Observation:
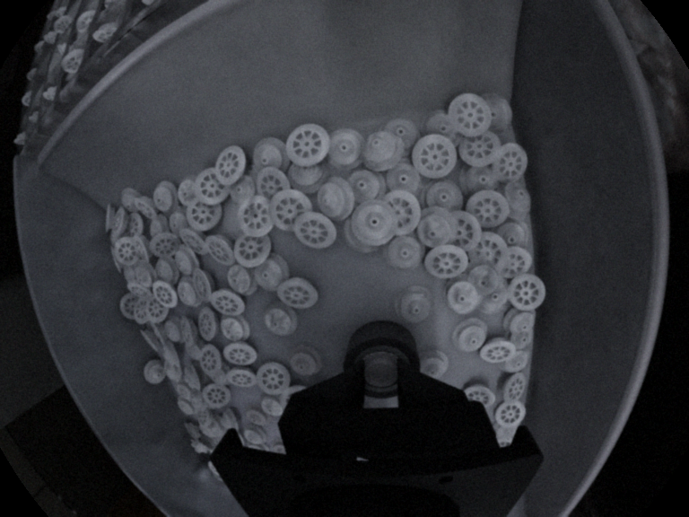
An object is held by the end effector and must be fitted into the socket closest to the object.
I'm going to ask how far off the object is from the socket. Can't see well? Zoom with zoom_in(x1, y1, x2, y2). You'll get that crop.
zoom_in(360, 300, 460, 400)
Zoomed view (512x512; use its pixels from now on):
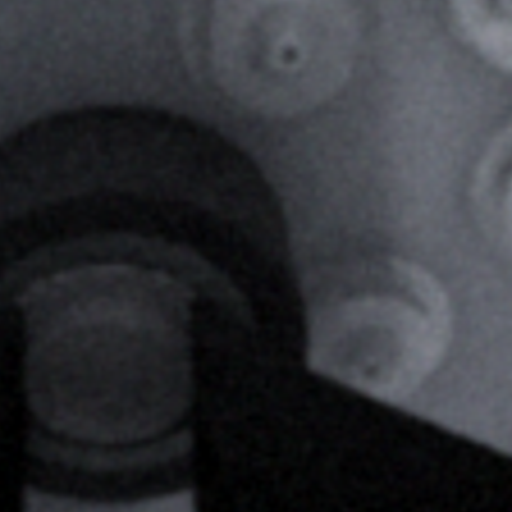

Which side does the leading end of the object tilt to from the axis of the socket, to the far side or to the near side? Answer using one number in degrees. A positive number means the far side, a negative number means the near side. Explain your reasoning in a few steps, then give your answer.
If it were straight, the object would be seen about 34° from end-on
It's seen about 42° from end-on
Its tail end leans 42 - 34 = 8° to the far side, so its leading end points to the near side
Answer: -8

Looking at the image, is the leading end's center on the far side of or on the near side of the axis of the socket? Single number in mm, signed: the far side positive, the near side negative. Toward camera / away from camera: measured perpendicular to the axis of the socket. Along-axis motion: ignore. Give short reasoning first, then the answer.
Leading end at (109, 346), socket at (112, 359)
Gap along the axis ≈ 7.0 mm
Pushed straight in, it lands at (110, 316)
Its miss has a component of 42.9 px to the near side
Scale that way ≈ 6.25 px/mm
Offset = 42.9 / 6.25 = 6.9 mm
Answer: -6.9
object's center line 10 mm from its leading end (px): (108, 401)
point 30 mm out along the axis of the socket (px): (108, 506)
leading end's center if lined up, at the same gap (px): (111, 390)
